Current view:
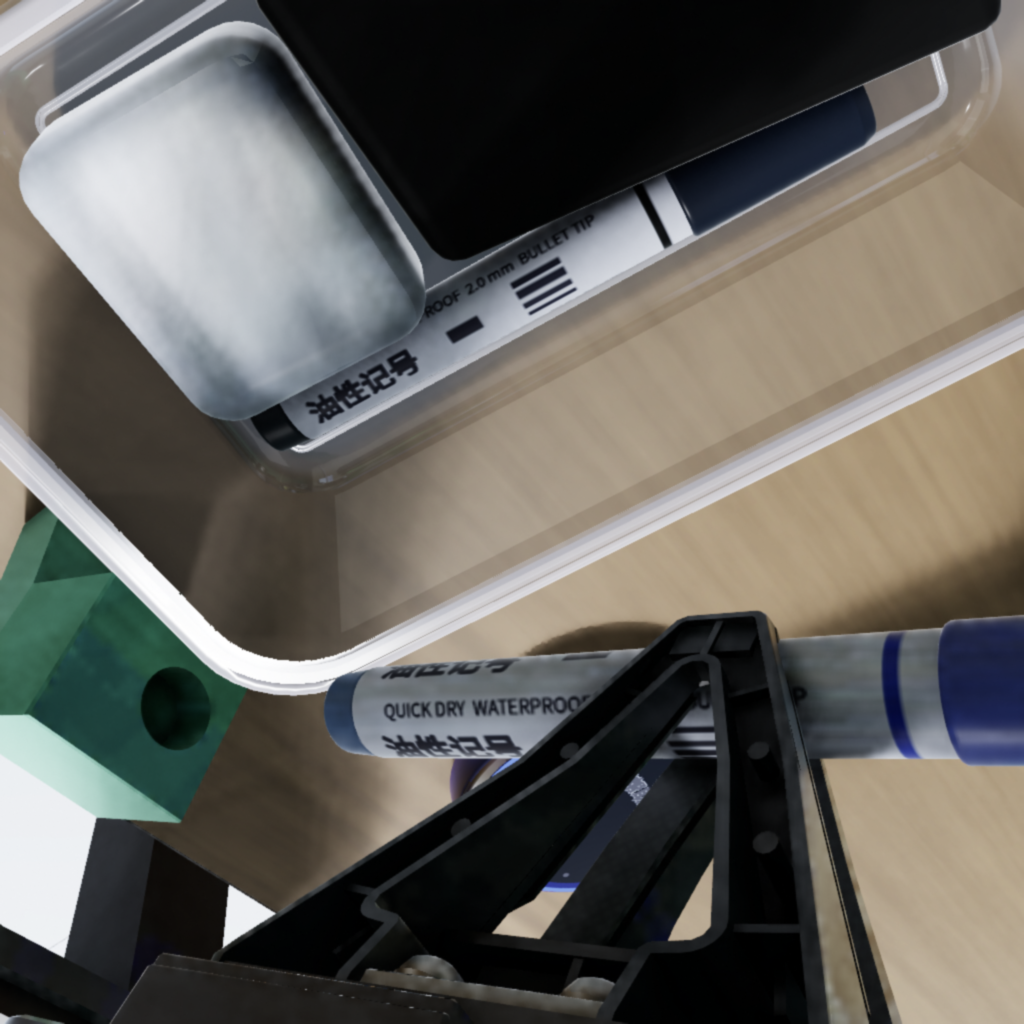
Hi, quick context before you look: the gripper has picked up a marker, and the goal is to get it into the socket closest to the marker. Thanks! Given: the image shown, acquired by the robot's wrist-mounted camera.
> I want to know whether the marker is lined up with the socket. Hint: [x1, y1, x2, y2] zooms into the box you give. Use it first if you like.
[20, 420, 610, 1010]
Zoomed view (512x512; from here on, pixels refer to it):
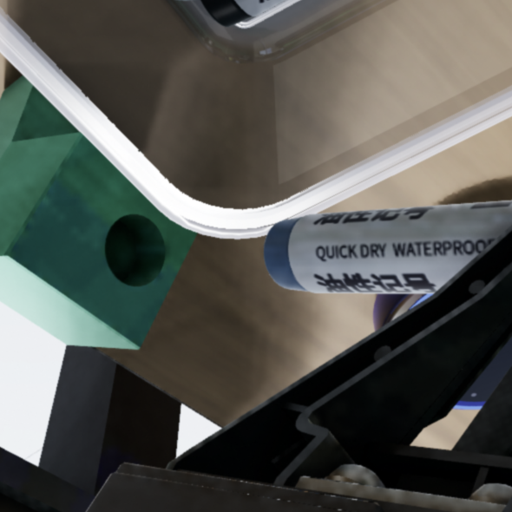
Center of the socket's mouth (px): x=136, y=250
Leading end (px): x=286, y=254
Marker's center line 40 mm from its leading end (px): x=445, y=249
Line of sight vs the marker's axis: 47°
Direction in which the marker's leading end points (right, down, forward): [-0.82, 0.13, 0.55]
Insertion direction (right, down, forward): [-0.82, 0.12, 0.56]
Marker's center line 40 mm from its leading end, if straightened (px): x=444, y=251

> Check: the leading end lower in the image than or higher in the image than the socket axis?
Lower

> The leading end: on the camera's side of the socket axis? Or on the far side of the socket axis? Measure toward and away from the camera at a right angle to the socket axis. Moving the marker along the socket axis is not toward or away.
Far side

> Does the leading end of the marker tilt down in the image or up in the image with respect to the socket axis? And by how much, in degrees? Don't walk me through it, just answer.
Down, 1°

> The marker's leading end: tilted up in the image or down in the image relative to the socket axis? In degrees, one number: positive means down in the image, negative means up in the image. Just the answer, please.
1

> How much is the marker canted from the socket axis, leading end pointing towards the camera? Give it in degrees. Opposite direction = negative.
0
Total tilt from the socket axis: 1°
